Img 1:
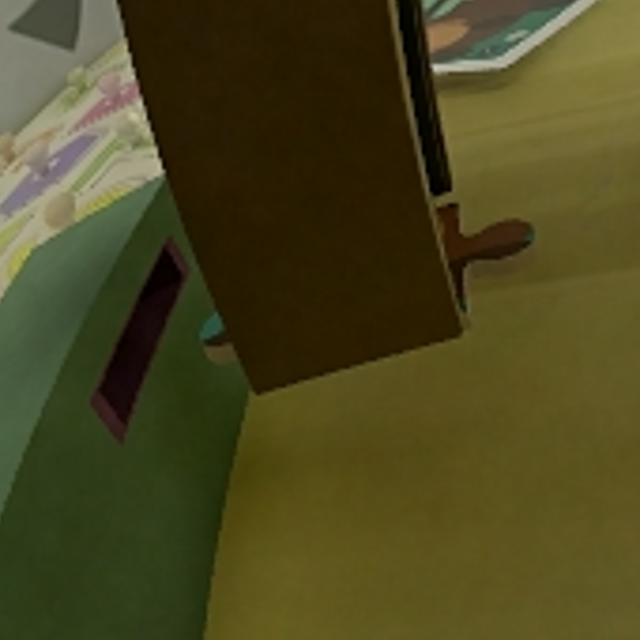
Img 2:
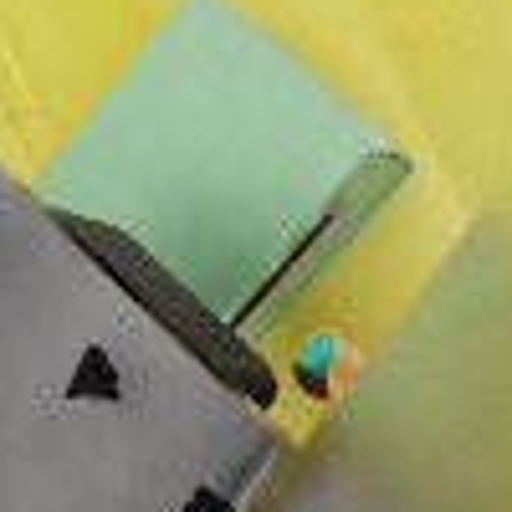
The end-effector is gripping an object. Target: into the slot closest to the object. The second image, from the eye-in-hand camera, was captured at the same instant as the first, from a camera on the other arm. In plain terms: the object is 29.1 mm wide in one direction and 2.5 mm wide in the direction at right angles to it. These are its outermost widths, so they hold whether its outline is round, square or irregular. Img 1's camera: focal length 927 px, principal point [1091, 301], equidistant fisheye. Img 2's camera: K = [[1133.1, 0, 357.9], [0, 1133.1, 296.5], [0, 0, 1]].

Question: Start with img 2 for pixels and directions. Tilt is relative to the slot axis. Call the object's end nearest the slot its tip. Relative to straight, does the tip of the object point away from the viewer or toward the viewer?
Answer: toward
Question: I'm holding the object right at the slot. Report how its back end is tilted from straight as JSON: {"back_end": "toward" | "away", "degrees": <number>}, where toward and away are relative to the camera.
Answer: {"back_end": "away", "degrees": 7.4}
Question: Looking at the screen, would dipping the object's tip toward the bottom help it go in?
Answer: No
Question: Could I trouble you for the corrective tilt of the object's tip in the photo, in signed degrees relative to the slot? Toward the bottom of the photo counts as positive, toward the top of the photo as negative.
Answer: -7.2°
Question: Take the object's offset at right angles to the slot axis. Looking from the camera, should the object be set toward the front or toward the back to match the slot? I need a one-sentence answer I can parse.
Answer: It should be set toward the front.
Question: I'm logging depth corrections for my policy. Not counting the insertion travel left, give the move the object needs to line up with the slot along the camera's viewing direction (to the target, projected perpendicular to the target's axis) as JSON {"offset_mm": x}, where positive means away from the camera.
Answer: {"offset_mm": -5.1}
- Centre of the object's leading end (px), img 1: [204, 341]
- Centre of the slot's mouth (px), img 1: [144, 328]
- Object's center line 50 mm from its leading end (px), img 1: [537, 238]
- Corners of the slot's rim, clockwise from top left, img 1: [165, 245], [184, 278], [125, 427], [98, 390]
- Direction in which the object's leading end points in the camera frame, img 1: [-0.81, 0.26, -0.52]
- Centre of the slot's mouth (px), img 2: [255, 300]
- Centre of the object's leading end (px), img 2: [301, 345]
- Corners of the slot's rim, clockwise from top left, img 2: [326, 214], [336, 216], [189, 381], [173, 385]
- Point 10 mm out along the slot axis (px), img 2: [305, 350]
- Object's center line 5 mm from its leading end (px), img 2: [328, 366]
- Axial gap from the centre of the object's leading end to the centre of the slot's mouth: 8.3 mm
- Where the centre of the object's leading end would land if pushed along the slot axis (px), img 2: [260, 305]
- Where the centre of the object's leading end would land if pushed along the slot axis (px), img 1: [161, 362]
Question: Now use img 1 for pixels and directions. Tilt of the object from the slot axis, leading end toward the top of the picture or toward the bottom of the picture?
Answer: Up
